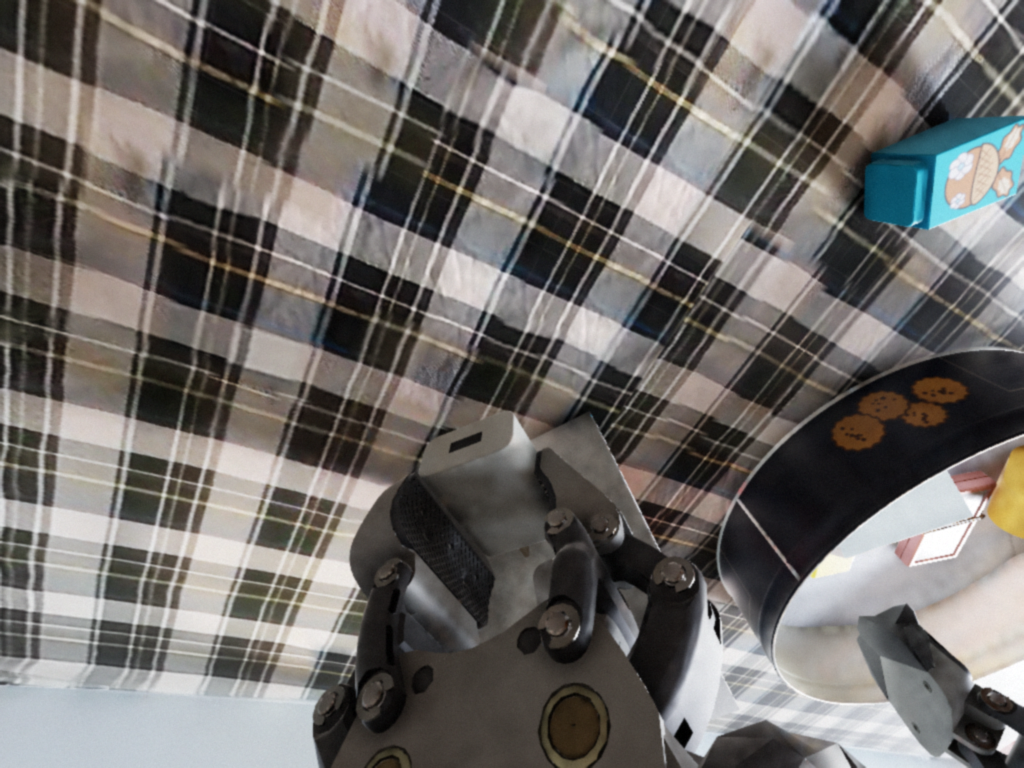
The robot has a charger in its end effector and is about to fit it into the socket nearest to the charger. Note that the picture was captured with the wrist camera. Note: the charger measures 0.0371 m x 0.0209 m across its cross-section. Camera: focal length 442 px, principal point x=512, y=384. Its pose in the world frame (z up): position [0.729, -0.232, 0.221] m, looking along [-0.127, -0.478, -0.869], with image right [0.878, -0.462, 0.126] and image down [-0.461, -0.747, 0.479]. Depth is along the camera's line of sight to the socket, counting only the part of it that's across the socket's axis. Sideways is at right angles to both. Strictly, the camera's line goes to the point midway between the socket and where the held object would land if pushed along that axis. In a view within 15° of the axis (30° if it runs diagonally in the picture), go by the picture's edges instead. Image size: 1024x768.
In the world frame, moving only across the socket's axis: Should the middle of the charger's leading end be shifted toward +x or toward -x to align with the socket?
+x
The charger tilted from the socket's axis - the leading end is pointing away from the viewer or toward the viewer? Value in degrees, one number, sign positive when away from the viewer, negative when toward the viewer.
0
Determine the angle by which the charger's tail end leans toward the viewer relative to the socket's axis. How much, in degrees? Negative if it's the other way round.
0
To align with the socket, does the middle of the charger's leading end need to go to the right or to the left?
Right
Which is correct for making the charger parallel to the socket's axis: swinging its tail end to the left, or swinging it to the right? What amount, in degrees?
Left, 1°
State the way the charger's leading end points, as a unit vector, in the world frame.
[-0.02, -1.00, 0.01]
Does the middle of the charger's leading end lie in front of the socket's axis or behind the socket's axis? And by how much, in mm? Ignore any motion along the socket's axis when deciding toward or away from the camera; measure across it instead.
Behind, 18.6 mm
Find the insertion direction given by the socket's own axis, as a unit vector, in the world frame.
[0.00, -1.00, 0.00]
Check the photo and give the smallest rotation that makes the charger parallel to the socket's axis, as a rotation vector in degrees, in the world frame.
[0, 0, 1]
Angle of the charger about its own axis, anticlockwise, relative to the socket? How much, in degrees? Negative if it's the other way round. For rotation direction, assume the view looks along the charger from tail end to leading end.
-9
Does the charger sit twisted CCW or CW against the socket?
It sits twisted 9° CW.
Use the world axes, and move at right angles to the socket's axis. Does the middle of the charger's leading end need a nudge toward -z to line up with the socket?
No
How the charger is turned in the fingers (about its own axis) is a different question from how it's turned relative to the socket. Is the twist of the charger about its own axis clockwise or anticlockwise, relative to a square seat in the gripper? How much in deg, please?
Clockwise, 7°
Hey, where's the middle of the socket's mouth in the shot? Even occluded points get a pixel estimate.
x=579, y=572
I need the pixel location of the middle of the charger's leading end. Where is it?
x=541, y=548
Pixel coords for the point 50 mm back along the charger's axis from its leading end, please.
x=484, y=468
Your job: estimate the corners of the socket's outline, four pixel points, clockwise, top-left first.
x=530, y=568, x=615, y=530, x=635, y=578, x=540, y=619
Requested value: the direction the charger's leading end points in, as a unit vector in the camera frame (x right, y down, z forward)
[0.45, 0.76, 0.47]
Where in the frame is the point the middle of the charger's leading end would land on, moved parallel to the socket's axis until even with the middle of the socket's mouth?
x=544, y=552
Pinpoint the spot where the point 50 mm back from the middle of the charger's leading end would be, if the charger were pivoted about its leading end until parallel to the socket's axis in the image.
x=482, y=470
